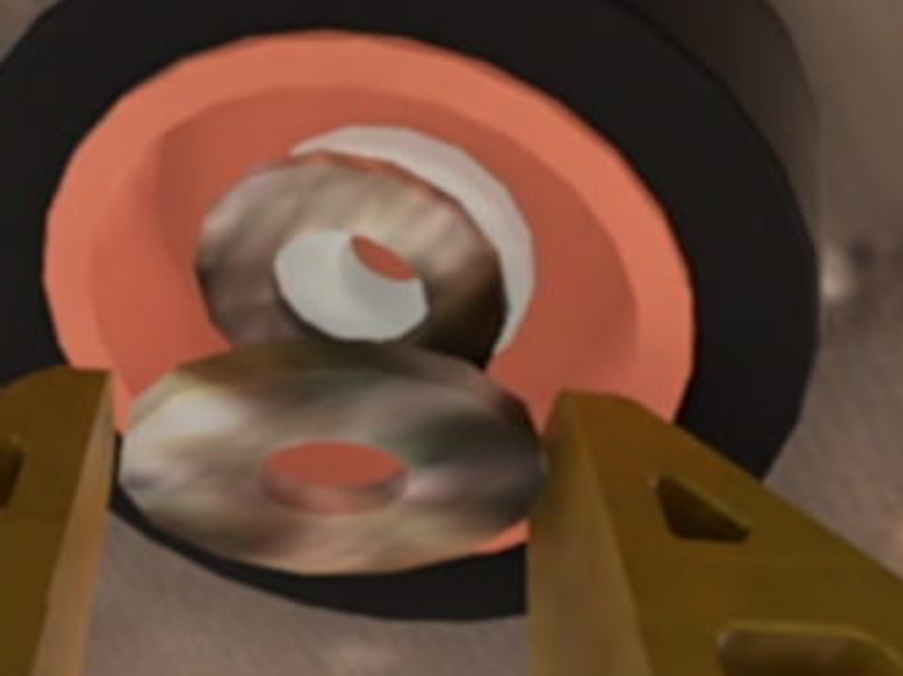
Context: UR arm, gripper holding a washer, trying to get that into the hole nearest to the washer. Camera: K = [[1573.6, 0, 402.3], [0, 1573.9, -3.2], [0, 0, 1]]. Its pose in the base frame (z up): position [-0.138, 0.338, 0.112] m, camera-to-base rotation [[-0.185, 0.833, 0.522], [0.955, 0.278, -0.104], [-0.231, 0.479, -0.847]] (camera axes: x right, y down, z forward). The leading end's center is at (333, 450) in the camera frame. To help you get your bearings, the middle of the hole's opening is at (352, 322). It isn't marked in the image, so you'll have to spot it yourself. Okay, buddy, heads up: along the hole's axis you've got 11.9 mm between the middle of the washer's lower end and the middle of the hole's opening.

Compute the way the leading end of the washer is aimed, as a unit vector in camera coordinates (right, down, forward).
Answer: [0.00, -0.71, 0.70]
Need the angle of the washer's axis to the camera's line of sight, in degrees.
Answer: 61
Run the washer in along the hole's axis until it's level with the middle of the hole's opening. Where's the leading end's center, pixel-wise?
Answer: (374, 339)
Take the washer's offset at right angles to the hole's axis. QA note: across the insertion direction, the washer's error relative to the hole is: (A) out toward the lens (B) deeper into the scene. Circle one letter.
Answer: B
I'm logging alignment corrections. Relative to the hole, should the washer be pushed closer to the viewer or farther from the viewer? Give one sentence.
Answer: It should be pushed closer to the viewer.
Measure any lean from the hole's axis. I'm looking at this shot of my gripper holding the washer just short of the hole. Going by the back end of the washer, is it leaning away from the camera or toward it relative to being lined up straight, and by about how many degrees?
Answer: Away from the camera, 12°
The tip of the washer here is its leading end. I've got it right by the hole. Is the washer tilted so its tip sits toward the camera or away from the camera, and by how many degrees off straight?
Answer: Tip toward the camera, 12°
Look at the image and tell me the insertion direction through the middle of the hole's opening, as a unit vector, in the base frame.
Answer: [0.00, 0.00, -1.00]
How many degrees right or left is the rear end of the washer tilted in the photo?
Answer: 17° right.
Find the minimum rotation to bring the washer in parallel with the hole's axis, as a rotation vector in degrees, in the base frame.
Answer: [16, -13, 0]
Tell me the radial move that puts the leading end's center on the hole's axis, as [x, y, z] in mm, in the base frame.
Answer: [-1.1, -2.0, 0.0]
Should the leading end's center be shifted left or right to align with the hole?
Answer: left
